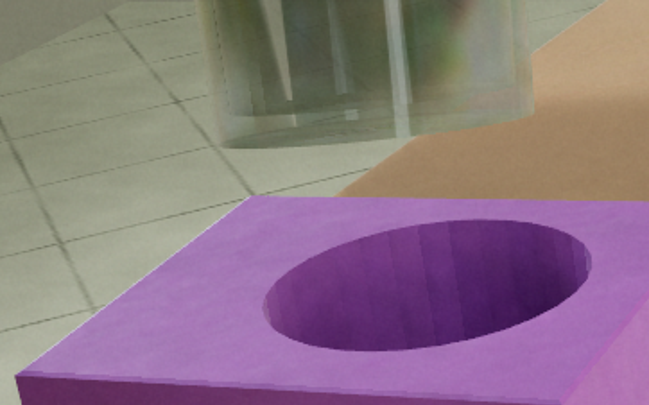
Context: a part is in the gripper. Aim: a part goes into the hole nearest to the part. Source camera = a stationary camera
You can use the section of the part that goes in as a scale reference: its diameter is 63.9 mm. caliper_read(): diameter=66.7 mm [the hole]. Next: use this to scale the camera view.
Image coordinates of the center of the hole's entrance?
[427, 281]

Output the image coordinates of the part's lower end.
[376, 128]

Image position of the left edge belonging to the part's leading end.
[215, 144]

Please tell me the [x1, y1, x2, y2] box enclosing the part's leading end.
[217, 108, 534, 148]

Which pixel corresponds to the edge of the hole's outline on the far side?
[417, 224]

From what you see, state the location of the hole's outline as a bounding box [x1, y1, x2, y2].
[264, 219, 591, 351]

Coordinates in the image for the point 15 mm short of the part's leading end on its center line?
[367, 50]

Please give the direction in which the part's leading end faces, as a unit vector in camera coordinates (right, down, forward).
[0.10, 0.98, 0.18]

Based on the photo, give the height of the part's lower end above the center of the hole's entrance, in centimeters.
3.39

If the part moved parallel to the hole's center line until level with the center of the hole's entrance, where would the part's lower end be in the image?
[402, 288]

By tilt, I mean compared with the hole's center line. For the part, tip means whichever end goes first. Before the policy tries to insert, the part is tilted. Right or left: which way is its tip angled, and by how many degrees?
Left, 3.2 degrees

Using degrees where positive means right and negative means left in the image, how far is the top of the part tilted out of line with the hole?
3.2°

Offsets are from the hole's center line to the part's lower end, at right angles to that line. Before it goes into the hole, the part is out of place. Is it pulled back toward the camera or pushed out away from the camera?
Pulled back

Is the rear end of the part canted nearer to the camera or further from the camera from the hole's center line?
further

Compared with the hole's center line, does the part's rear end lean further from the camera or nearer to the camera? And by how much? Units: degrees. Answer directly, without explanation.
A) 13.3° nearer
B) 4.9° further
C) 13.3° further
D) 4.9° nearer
C
